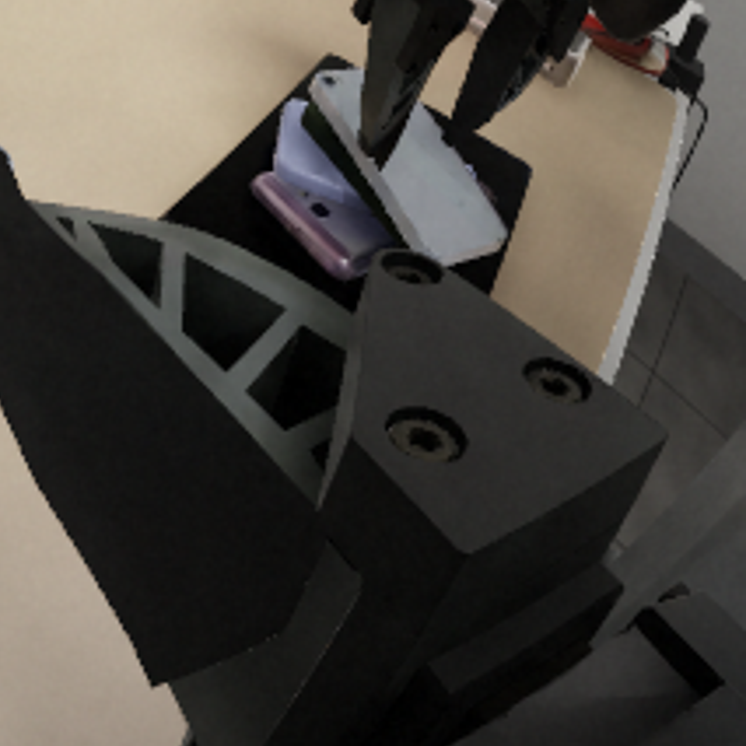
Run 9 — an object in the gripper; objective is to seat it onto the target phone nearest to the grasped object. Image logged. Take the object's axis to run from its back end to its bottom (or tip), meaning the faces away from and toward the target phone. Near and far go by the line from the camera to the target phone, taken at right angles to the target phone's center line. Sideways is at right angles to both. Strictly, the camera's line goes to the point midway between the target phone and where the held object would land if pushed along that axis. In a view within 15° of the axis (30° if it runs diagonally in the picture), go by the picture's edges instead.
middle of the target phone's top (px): [399, 157]
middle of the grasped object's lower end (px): [405, 164]
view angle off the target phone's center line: 62 deg
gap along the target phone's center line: 7.2 mm
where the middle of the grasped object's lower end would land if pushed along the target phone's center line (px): [398, 177]
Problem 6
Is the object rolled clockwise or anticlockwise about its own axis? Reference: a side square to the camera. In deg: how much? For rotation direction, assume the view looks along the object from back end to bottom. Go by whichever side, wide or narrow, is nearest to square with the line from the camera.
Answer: 31 deg clockwise
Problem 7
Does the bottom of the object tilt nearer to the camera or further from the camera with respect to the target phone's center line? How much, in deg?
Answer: 5 deg further
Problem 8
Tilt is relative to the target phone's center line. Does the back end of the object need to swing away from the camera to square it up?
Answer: Yes
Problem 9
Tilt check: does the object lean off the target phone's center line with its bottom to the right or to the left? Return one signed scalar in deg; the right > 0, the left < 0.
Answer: -5
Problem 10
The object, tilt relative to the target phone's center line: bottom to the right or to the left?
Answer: left
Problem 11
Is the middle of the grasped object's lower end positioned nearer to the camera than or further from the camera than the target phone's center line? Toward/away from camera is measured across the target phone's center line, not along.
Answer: nearer
